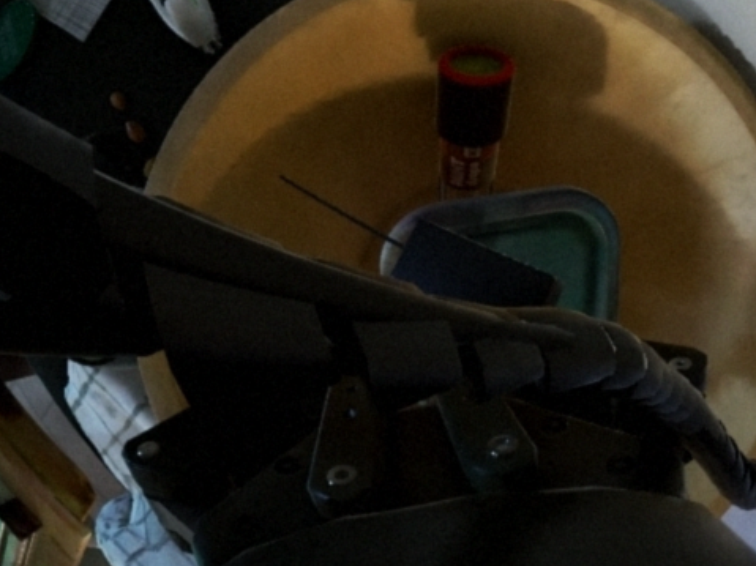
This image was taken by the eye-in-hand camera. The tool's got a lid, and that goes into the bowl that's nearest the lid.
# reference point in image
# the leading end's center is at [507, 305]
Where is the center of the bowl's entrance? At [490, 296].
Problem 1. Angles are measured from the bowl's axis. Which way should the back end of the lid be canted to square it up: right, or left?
It should be canted left.
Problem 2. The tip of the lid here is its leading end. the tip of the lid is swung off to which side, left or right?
left
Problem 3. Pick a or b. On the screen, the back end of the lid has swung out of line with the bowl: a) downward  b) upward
a
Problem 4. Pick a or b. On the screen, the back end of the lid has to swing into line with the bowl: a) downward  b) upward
b
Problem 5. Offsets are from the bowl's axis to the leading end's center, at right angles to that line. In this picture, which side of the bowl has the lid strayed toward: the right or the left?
It has strayed toward the left.
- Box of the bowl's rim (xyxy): [247, 65, 697, 512]
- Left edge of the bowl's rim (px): [243, 284]
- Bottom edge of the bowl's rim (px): [492, 513]
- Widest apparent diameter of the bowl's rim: 453 px
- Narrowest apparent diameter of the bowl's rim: 446 px
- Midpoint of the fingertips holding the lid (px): [400, 321]
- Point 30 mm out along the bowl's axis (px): [503, 301]
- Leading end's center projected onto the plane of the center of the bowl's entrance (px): [484, 295]
